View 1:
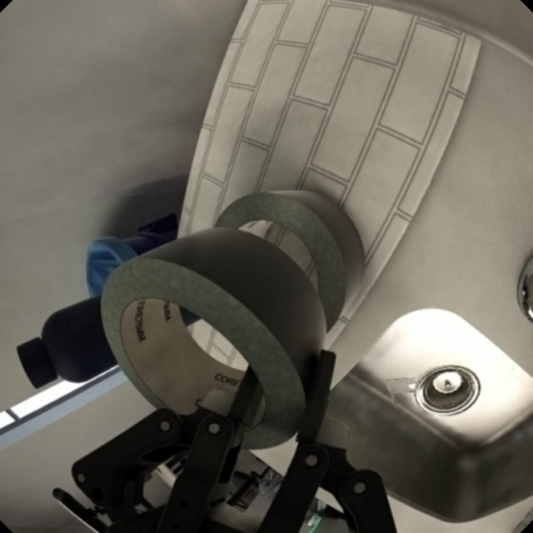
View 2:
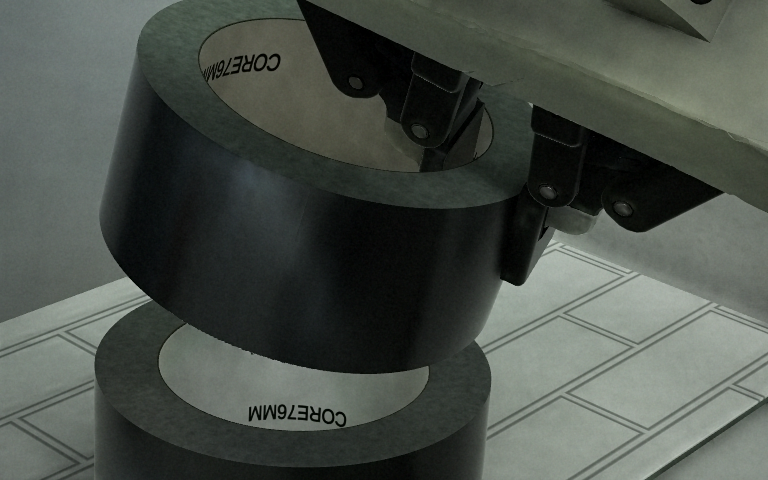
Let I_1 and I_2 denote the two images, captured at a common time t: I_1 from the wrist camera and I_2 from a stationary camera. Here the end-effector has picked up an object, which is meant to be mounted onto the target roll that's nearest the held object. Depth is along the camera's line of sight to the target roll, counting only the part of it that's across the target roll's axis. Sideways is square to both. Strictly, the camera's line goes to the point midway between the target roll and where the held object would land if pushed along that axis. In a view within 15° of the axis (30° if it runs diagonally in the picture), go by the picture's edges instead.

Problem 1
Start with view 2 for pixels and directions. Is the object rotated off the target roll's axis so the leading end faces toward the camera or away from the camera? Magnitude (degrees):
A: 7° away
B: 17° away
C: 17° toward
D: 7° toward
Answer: A
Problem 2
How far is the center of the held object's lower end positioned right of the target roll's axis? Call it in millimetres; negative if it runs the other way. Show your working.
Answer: Leading end at (299, 250), target roll at (294, 361)
Gap along the axis ≈ 41.5 mm
Pushed straight on, it lands at (292, 385)
Its miss has a component of 0.5 px left
Scale that way ≈ 3.54 px/mm
Offset = 0.5 / 3.54 = 0.1 mm
So: -0.1
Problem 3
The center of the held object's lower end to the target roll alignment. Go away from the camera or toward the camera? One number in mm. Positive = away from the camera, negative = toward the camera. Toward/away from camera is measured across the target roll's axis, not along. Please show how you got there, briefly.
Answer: View 2: leading end at (299, 250), target roll at (294, 361)
View 1: leading end at (232, 321), target roll at (265, 276)
Let g be the gap along the axis, d the offset away from view 2's camera, and s the offset to the right in view 2
s ≈ -0.1 mm
In view 2 it looks 29.9 mm out along the axis: 0.88 g + 0.47 d = 29.9
In view 1 it looks 13.5 mm across the axis (down is positive): -0.97 d + 0.26 s = 13.5
Solving: g = 41.4 mm, d = -13.9 mm
So: +13.9
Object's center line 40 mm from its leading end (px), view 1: (194, 364)
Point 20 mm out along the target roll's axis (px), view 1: (247, 286)
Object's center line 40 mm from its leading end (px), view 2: (338, 122)
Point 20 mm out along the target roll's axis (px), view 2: (297, 298)
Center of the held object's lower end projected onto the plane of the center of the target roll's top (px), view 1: (271, 295)
